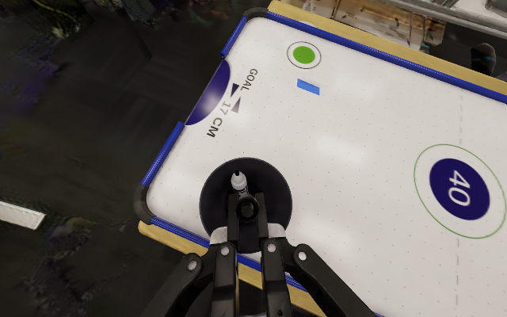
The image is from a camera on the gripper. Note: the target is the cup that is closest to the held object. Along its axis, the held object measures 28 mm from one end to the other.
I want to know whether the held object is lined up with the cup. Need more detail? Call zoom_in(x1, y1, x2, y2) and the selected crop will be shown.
zoom_in(150, 120, 330, 300)
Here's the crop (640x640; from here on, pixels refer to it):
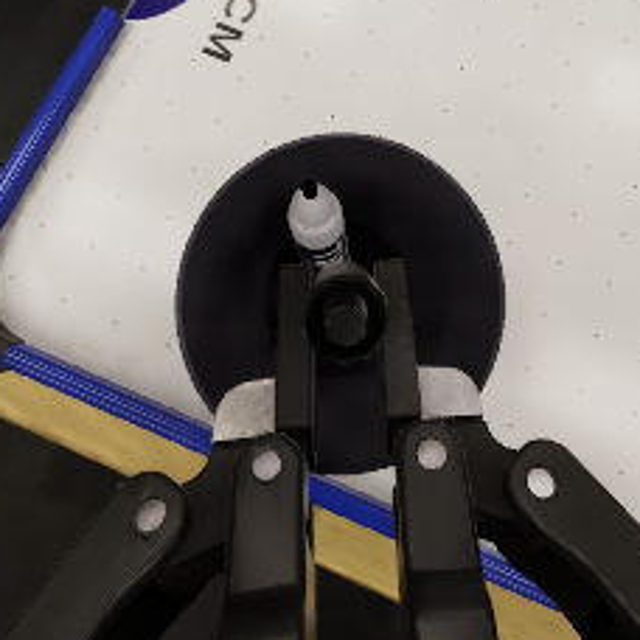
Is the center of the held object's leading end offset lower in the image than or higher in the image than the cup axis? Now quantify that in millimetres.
Lower, 1 mm
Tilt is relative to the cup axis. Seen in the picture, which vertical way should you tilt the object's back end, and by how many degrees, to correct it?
Up, 14.6°
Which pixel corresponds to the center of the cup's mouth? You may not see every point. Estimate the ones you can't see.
(343, 290)
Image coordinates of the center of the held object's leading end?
(343, 292)
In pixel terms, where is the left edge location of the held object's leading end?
(311, 292)
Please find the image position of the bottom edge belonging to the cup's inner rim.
(341, 468)
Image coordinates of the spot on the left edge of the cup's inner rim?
(181, 290)
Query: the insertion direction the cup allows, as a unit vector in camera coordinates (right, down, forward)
[-0.06, 0.28, 0.96]
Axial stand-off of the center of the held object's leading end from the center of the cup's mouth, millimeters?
Hard to tell from nearly end-on: about 7 to 24 mm. A side view would help.
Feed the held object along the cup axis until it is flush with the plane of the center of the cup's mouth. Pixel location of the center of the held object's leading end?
(342, 293)
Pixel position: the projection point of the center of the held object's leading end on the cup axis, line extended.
(343, 289)
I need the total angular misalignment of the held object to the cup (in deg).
14.6 degrees
